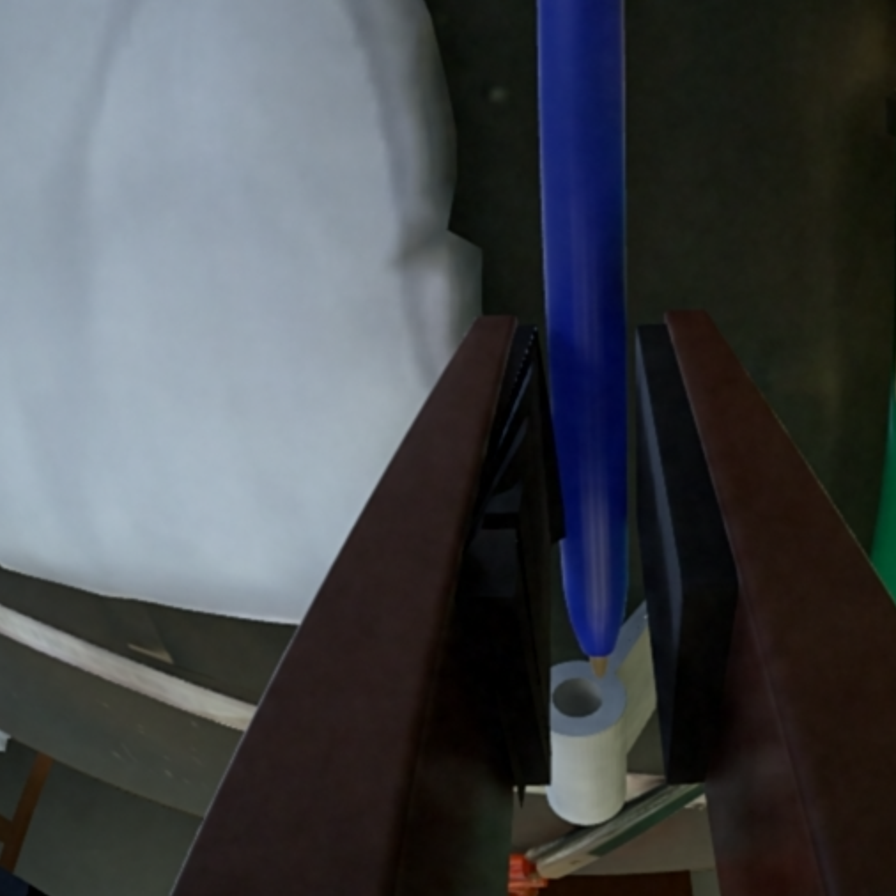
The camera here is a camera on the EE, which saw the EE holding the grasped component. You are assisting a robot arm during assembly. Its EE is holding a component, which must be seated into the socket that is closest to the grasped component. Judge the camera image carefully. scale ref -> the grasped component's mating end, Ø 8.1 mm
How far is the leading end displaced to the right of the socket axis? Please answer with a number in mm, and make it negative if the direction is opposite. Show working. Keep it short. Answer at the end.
Leading end at [600, 679], socket at [577, 697]
Gap along the axis ≈ 17.4 mm
Pushed straight in, it lands at [602, 736]
Its miss has a component of 22.0 px right
Scale that way ≈ 5.93 px/mm
Offset = 22.0 / 5.93 = 3.7 mm
So: 3.7

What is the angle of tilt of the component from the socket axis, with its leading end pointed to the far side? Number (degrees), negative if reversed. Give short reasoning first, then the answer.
If it were straight, the component would be seen about 35° from end-on
It's seen about 39° from end-on
Its back end leans 39 - 35 = 4° to the far side, so its leading end points to the near side
So: -4

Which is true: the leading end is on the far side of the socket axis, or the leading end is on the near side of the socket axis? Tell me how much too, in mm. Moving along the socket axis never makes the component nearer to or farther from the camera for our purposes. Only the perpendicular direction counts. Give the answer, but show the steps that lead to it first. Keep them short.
Leading end at [600, 679], socket at [577, 697]
Gap along the axis ≈ 17.4 mm
Pushed straight in, it lands at [602, 736]
Its miss has a component of 40.6 px to the near side
Scale that way ≈ 4.69 px/mm
Offset = 40.6 / 4.69 = 8.7 mm
So: near side, 8.7 mm

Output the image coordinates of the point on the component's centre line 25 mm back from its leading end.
[594, 555]

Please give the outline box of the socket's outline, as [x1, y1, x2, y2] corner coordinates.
[552, 677, 603, 717]

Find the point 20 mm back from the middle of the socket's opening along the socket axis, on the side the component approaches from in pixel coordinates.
[571, 627]

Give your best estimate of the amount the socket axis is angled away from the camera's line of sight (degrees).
34 deg

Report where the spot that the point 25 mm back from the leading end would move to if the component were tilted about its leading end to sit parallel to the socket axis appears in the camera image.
[595, 563]
